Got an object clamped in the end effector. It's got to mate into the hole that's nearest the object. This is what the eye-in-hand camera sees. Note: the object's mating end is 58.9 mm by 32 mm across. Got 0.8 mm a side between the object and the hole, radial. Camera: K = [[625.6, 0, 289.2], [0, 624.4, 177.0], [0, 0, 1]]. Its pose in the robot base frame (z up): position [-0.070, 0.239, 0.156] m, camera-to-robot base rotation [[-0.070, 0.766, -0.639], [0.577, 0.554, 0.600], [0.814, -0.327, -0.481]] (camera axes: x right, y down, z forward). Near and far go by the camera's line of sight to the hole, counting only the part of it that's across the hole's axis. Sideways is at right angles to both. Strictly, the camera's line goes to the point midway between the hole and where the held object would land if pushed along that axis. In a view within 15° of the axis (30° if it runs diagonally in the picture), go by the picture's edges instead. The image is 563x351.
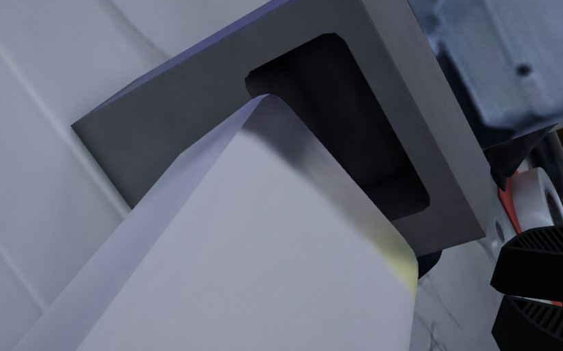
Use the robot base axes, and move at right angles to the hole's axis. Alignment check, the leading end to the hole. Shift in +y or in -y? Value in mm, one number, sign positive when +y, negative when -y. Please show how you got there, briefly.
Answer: Move right ≈ 0.3 mm, along [0.32, 0.74, 0.59]
Move away from the camera ≈ -0.4 mm, along [0.23, 0.54, -0.81]
y: 0.3 × 0.74 + -0.4 × 0.54 = 0.0 mm
Final answer: 0.0
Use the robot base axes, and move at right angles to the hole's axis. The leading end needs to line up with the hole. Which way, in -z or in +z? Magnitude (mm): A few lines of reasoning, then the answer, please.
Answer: Move right ≈ 0.3 mm, along [0.32, 0.74, 0.59]
Move away from the camera ≈ -0.4 mm, along [0.23, 0.54, -0.81]
z: 0.3 × 0.59 + -0.4 × -0.81 = 0.5 mm
Final answer: +z, 0.5 mm
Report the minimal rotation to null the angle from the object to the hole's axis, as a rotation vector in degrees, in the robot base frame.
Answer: [1, 2, -2]
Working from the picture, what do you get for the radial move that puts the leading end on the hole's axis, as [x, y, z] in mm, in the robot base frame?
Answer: [0.0, 0.0, 0.4]
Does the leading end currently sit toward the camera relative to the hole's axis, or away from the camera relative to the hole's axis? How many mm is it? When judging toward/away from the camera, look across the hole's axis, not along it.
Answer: away, 0.4 mm
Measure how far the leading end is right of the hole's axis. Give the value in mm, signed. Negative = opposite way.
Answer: -0.3
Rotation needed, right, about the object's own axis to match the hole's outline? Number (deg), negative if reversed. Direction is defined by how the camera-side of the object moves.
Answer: +10
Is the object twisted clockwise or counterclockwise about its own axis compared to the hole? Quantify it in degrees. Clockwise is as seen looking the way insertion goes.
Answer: counterclockwise, 10 degrees
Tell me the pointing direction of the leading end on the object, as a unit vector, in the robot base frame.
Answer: [-0.93, 0.36, -0.04]
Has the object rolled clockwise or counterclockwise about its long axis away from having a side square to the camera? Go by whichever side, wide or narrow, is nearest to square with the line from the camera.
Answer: clockwise
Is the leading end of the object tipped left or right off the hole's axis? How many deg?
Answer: left, 3 degrees
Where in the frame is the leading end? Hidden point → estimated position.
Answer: (305, 201)
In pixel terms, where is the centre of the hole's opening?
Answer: (337, 142)
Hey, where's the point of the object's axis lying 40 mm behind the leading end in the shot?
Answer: (259, 309)
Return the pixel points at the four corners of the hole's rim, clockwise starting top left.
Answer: (239, 77), (336, 25), (435, 206), (338, 238)
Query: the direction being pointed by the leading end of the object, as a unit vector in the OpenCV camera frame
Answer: [0.25, -0.50, 0.83]
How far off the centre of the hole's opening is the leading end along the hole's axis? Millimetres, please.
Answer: 33.4 mm
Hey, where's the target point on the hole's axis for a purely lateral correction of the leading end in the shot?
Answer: (306, 200)
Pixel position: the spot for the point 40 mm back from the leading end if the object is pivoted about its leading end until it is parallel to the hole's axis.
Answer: (249, 305)
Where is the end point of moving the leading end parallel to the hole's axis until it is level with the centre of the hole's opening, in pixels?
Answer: (336, 142)
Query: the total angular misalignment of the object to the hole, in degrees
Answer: 3 degrees
